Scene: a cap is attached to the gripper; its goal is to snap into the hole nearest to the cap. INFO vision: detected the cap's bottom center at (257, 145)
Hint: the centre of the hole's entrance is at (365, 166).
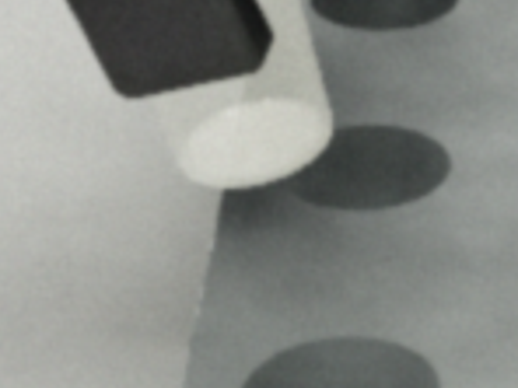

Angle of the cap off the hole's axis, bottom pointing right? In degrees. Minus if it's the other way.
10
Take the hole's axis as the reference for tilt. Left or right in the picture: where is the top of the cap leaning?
Left
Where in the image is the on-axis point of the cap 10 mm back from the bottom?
(238, 87)
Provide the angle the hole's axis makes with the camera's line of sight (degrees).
60°
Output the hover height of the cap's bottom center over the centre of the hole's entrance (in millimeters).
4.4 mm
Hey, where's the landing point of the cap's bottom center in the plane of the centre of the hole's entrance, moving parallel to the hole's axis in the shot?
(259, 171)
